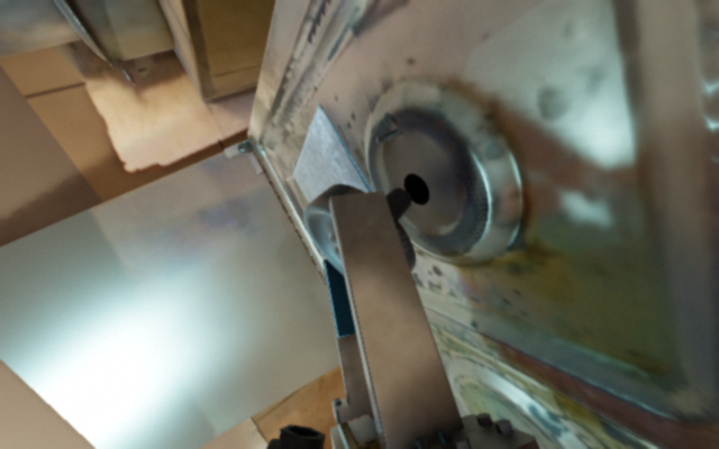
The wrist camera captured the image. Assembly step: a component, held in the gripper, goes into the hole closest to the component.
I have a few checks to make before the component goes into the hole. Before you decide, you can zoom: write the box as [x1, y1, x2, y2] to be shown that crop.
[350, 140, 470, 260]
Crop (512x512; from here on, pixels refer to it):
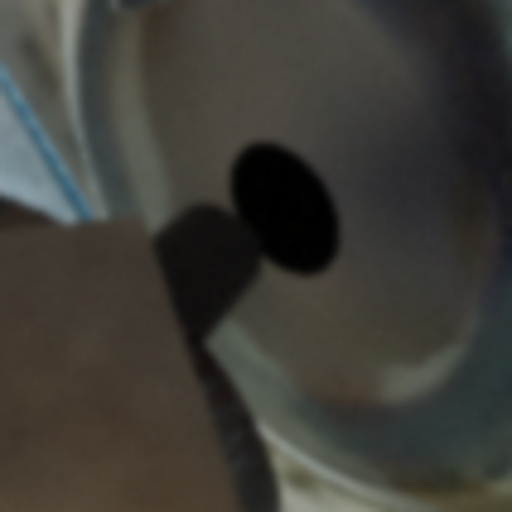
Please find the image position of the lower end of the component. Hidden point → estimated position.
[222, 242]
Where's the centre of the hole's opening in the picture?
[282, 210]
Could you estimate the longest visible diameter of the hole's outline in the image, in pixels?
146
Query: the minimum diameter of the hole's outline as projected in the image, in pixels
92
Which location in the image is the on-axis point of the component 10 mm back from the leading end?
[181, 283]
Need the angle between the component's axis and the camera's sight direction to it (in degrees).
52
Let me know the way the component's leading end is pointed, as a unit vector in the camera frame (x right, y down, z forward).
[0.64, -0.62, 0.45]
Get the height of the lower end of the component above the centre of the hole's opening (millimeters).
10
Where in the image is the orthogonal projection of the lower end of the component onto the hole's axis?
[231, 241]
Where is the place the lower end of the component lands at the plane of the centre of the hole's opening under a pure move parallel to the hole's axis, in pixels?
[272, 212]
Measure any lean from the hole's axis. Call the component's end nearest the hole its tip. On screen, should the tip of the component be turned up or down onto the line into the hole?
down
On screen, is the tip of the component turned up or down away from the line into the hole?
up
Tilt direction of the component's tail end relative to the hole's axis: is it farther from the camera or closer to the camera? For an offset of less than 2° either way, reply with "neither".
Closer
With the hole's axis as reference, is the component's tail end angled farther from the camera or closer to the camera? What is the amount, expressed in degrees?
4° closer
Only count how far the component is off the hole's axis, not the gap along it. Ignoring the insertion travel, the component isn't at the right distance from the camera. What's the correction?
Bring it closer to the camera.
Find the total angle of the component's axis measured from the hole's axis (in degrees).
12
